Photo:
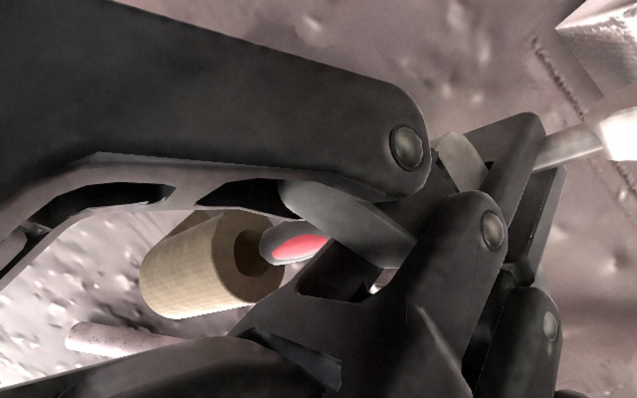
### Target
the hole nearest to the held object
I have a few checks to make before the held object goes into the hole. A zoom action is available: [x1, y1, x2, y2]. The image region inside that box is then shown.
[230, 190, 370, 330]
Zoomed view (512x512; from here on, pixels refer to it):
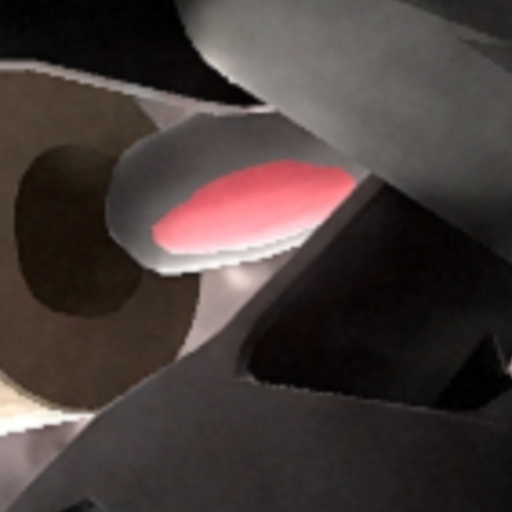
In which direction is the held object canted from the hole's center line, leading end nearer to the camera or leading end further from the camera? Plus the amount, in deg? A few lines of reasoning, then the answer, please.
If it were straight, the held object would be seen about 47° from end-on
It's seen about 35° from end-on
Its back end leans 47 - 35 = 12° nearer to the camera, so its leading end points further from the camera
=> 12° further
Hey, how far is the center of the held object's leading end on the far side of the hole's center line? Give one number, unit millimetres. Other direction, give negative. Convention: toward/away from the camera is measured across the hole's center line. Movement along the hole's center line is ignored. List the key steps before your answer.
Leading end at (136, 214), hole at (84, 229)
Gap along the axis ≈ 3.3 mm
Pushed straight in, it lands at (118, 220)
Its miss has a component of 35.0 px further from the camera
Scale that way ≈ 5.67 px/mm
Offset = 35.0 / 5.67 = 6.2 mm
=> 6.2
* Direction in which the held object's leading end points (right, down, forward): [-0.67, 0.30, 0.68]
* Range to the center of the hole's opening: 14.6 cm
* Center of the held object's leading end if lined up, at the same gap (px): (102, 223)
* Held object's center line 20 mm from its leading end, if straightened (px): (255, 176)
